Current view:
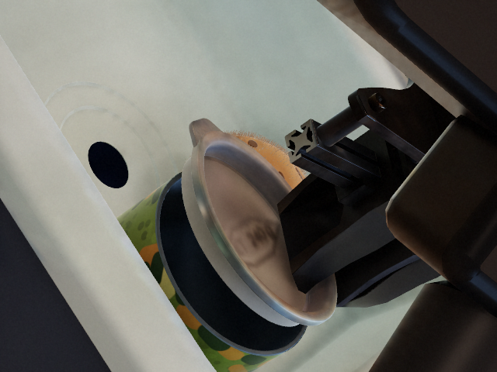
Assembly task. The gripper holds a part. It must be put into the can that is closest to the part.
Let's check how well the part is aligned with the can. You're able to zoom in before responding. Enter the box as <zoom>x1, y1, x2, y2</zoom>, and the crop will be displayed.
<zoom>100, 62, 410, 372</zoom>
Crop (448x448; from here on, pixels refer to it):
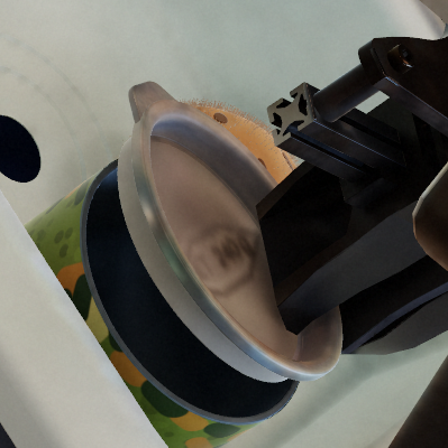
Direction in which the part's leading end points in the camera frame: [-0.76, 0.52, 0.39]
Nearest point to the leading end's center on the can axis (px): (227, 266)
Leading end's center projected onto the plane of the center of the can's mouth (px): (178, 277)
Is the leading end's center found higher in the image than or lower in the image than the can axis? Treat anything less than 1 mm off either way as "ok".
Higher
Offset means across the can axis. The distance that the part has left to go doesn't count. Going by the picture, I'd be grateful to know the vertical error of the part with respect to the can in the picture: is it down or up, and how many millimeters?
Up, 3.5 mm
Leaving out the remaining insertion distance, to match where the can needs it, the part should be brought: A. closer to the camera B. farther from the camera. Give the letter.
B
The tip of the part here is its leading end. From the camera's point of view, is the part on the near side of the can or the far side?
The near side.
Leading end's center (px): (209, 257)
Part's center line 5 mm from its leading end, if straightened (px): (225, 247)
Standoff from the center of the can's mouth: 9.5 mm
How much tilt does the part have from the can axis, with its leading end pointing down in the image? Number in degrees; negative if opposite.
0.3
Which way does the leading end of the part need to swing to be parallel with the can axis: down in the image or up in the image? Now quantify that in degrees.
Up, 0.3°
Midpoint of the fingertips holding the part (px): (299, 293)
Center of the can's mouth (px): (196, 285)
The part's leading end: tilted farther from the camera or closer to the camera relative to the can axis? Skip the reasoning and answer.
Closer
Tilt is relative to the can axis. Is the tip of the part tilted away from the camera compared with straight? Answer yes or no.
no
